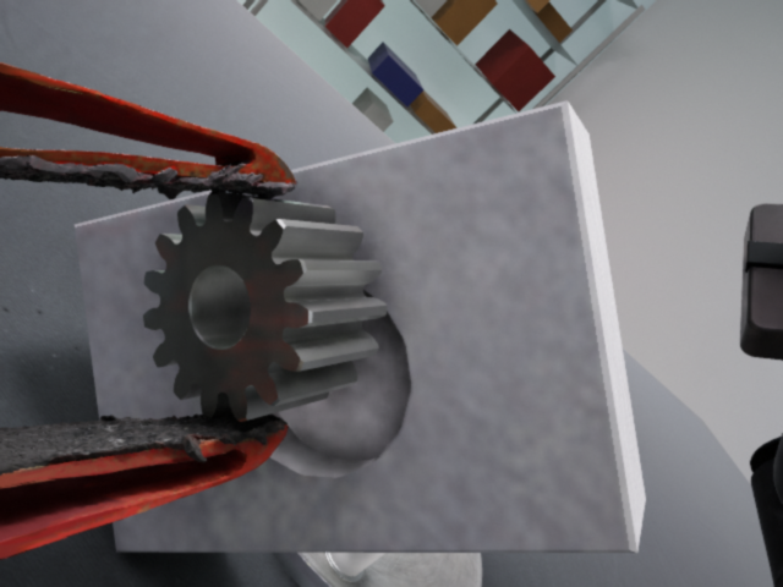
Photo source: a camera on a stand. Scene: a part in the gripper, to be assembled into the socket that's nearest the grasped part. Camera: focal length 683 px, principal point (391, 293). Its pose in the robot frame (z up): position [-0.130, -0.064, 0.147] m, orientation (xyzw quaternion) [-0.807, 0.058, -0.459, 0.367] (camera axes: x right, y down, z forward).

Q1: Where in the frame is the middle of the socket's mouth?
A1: (315, 375)

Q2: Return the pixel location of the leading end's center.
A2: (303, 301)

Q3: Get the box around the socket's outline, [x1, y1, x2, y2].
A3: [230, 272, 409, 476]

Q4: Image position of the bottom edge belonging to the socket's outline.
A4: (332, 477)

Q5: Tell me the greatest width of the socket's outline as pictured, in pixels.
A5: 206

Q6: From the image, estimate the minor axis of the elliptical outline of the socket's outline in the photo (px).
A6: 178

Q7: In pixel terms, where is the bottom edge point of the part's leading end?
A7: (318, 400)

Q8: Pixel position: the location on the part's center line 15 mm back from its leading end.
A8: (255, 304)

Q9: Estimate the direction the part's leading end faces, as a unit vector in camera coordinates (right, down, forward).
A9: [0.51, -0.03, 0.86]

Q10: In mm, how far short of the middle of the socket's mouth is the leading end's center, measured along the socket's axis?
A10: 4.3 mm

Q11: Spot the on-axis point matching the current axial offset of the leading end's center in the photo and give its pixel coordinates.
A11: (305, 378)

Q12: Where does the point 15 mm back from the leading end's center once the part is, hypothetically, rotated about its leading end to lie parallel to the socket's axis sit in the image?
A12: (264, 304)

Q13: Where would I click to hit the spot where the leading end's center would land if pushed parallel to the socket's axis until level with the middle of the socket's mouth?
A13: (313, 301)

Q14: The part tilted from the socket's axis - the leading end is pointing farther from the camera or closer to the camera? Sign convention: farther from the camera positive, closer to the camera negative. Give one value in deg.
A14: -8

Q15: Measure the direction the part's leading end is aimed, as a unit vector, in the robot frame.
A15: [0.96, 0.26, 0.11]

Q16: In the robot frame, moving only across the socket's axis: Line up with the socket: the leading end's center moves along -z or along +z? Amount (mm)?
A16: 10.4 mm -z

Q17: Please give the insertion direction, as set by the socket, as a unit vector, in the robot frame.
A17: [0.94, 0.35, 0.00]
